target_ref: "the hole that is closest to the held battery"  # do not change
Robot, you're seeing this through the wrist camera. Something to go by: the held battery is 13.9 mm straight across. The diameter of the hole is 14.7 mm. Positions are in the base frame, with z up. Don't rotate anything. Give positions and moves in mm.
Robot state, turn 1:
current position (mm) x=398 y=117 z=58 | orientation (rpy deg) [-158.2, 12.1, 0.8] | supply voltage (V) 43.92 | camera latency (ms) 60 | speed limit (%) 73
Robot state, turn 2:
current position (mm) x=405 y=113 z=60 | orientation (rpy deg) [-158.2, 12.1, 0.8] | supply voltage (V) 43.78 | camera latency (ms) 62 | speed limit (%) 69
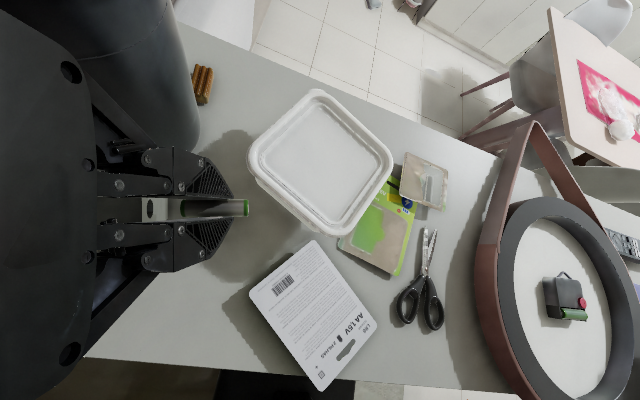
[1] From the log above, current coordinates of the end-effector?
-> x=405 y=113 z=60
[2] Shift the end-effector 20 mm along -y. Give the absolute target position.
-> x=405 y=93 z=60
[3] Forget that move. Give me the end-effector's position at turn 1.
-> x=398 y=117 z=58
